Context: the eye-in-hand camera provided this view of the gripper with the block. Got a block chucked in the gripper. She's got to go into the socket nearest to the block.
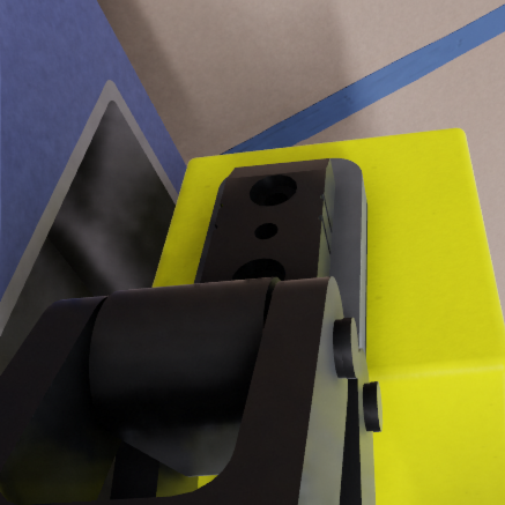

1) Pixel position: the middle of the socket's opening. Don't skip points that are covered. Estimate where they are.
(137,337)
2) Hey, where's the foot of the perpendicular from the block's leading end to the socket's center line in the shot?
(172,334)
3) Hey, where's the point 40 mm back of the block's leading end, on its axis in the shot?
(435,336)
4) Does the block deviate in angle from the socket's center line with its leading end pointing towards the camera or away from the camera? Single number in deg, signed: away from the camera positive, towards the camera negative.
-7
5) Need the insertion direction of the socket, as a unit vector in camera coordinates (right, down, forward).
[-0.97, 0.14, 0.18]
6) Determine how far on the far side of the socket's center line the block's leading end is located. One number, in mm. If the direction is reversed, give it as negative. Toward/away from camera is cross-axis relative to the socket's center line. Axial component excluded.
+9.9
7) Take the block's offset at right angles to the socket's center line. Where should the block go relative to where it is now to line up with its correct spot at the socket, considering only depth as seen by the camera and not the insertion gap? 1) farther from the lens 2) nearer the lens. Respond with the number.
2
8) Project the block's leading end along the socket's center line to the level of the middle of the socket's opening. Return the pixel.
(166,362)
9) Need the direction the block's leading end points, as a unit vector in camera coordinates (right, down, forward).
[-0.99, 0.12, 0.06]
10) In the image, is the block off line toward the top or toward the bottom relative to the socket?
Toward the bottom
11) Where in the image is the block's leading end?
(199,359)
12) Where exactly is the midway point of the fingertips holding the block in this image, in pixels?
(323,313)
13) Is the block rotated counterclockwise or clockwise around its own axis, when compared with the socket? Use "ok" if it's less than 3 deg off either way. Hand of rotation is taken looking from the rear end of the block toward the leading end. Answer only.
clockwise
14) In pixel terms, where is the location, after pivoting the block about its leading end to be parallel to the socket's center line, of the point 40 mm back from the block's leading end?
(433,337)
